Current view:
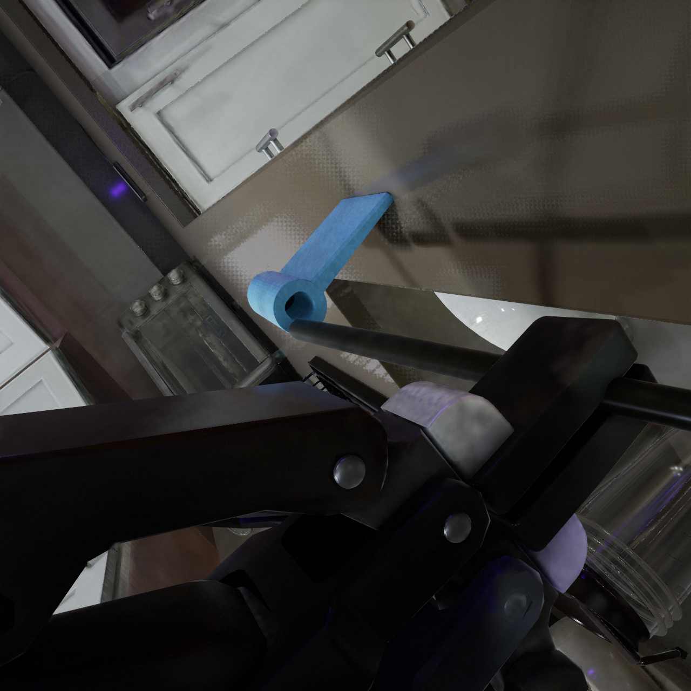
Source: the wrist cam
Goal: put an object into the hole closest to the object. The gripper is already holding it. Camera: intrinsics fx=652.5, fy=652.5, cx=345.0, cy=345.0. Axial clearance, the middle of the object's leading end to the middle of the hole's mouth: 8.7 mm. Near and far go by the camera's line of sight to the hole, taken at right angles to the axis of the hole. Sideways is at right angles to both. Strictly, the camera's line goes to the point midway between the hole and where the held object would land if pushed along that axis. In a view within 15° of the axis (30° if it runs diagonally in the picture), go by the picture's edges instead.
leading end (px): (297, 328)
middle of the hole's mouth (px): (300, 307)
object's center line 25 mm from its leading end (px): (320, 333)
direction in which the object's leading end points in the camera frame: [-0.39, -0.09, 0.92]
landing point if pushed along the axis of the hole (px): (292, 326)
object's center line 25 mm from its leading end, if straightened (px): (314, 338)
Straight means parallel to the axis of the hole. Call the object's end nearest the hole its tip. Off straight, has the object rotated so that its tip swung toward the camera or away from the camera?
Toward the camera
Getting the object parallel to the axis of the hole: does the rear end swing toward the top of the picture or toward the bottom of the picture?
down
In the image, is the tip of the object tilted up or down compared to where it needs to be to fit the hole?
down
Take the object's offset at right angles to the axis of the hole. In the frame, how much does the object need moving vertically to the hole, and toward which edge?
8 mm, toward the top edge
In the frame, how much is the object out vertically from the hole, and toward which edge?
8 mm, toward the bottom edge
